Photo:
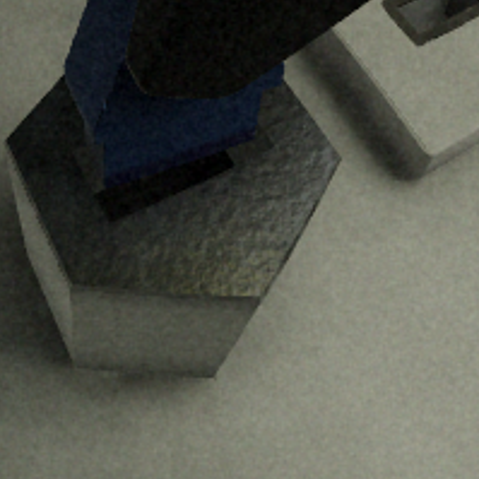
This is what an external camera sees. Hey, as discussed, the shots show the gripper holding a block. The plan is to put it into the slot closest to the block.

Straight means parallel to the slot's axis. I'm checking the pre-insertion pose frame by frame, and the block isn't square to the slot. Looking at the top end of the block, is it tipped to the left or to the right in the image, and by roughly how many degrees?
To the left, about 2.7°
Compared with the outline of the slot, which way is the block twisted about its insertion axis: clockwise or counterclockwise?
It's twisted clockwise.
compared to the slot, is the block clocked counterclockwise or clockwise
clockwise
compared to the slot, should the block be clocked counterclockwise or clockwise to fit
counterclockwise
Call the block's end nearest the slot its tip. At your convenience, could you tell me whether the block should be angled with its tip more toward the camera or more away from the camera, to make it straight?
Away
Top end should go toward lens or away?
toward
